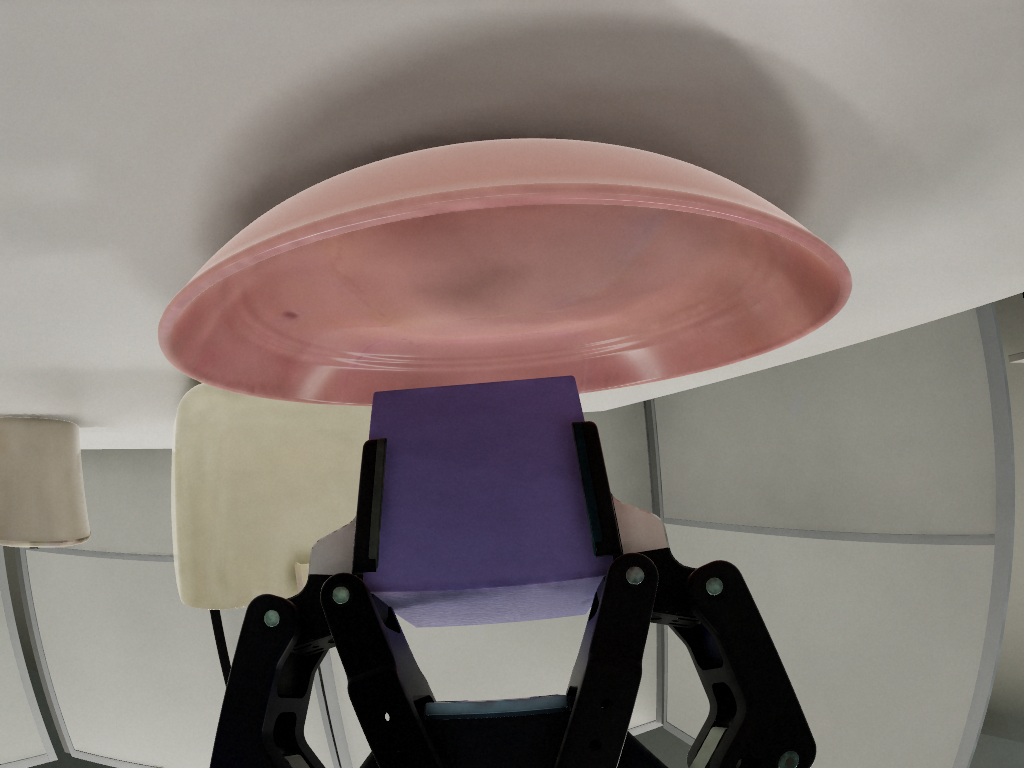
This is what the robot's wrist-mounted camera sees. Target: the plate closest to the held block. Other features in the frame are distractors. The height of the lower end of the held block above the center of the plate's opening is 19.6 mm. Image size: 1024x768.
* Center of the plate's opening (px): [508, 365]
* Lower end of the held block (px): [480, 433]
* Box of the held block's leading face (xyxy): [372, 372, 575, 477]
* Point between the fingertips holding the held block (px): [479, 436]
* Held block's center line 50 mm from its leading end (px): [490, 576]
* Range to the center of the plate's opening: 14.9 cm
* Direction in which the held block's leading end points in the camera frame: [-0.08, -0.79, 0.60]
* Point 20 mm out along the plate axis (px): [514, 429]
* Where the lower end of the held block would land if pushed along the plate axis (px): [476, 377]
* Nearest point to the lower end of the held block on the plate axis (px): [513, 428]
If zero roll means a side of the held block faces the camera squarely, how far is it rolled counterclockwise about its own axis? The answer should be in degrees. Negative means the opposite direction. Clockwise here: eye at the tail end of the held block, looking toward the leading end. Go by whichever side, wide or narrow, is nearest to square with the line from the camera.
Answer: +3.1
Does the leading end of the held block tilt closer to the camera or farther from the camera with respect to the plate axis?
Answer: Farther
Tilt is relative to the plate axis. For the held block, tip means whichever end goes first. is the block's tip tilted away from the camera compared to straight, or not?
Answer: yes
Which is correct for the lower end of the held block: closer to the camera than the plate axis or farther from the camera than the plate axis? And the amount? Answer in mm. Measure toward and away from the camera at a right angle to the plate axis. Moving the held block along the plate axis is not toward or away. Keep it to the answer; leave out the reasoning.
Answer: Farther, 18.0 mm
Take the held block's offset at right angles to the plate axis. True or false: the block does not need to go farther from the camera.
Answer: True
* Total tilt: 28.8°
